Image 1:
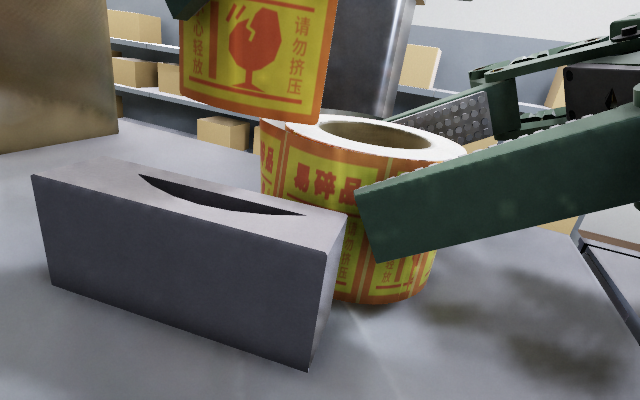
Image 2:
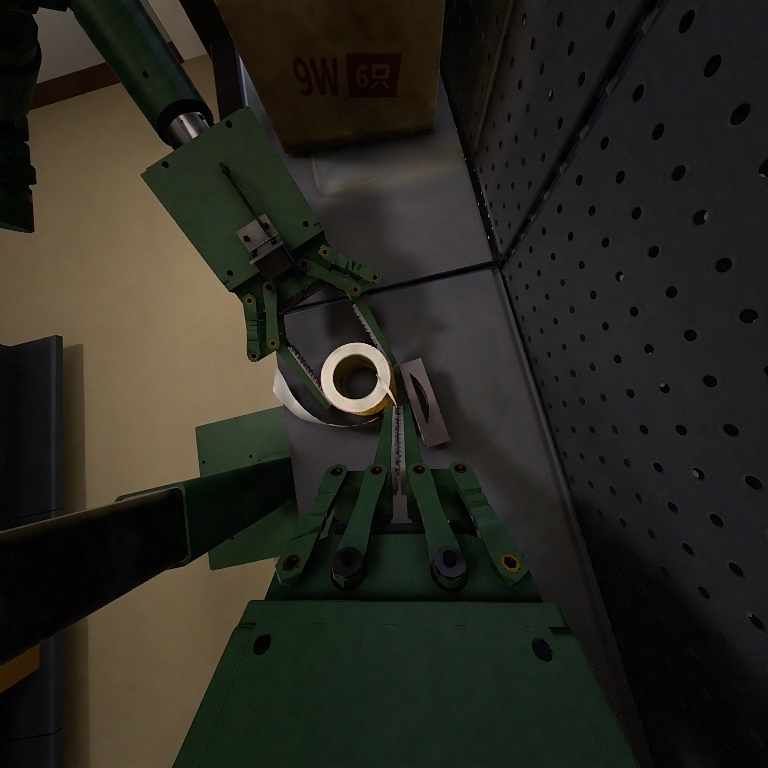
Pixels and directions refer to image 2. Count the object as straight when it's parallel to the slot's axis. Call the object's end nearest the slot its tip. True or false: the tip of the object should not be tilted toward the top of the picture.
False

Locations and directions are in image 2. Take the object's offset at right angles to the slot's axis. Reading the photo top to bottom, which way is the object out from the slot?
Toward the bottom

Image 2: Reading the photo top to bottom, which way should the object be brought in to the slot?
Toward the top

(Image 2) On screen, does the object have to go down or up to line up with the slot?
Up

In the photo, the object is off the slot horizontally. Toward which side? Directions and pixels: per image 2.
The left side

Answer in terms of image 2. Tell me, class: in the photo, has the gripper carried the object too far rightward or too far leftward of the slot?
It has carried it too far leftward.

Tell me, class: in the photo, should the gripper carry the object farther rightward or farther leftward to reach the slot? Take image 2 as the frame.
It should carry it farther rightward.
